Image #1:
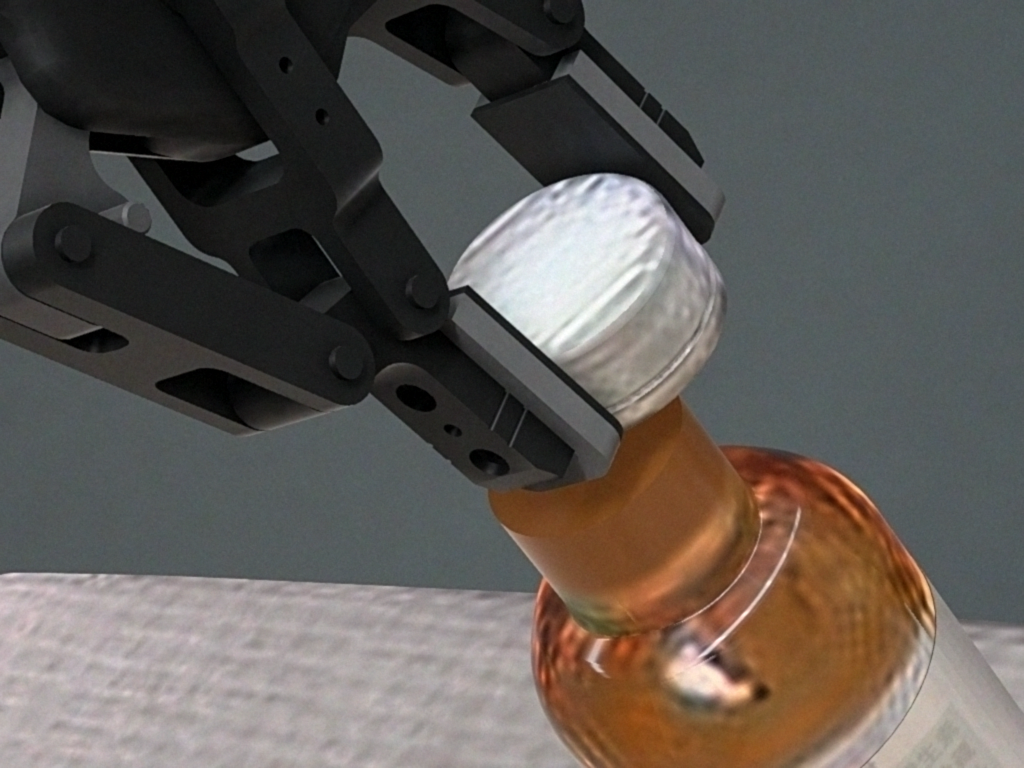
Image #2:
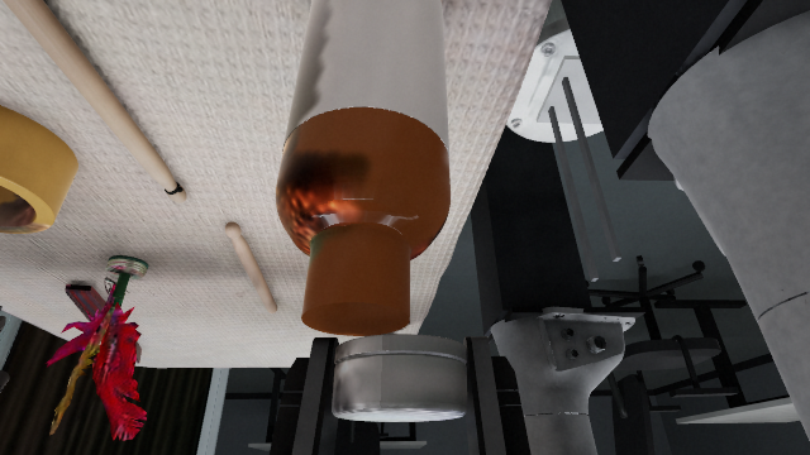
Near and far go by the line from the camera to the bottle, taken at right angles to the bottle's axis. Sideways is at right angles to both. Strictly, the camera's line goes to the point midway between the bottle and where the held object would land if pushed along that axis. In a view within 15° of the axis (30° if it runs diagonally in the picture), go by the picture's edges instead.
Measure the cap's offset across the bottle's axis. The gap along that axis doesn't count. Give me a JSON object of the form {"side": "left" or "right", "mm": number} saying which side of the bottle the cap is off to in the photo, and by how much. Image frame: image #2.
{"side": "right", "mm": 14.3}
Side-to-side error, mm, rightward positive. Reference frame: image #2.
14.3 mm
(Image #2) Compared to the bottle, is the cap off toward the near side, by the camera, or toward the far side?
Toward the far side, 2.4 mm.
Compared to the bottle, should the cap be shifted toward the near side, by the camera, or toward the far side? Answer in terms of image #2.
Toward the near side, 2.4 mm.
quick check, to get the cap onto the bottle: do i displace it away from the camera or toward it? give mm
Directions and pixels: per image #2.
toward the camera, 2.4 mm
